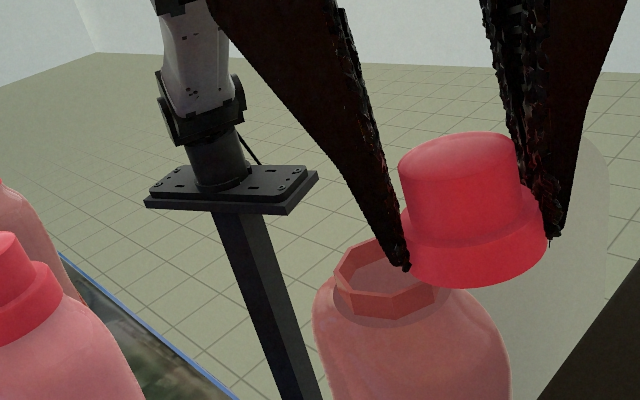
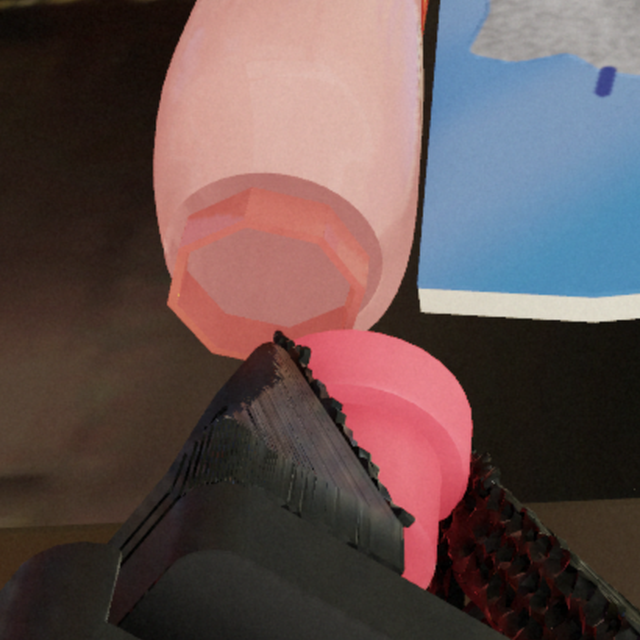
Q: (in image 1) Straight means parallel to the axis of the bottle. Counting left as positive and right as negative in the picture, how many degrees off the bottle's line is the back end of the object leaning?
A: 4°
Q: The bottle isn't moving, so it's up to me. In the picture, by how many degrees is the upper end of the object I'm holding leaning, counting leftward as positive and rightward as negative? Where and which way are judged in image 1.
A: 4°
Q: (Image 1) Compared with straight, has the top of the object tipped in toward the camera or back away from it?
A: It has tipped 3 degrees back away from the camera.
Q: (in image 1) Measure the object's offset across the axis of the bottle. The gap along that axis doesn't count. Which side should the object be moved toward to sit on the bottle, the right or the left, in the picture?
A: left
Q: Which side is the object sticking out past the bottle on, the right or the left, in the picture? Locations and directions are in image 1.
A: right
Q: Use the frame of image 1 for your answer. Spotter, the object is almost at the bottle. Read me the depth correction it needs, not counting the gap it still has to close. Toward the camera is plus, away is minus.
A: -6 mm
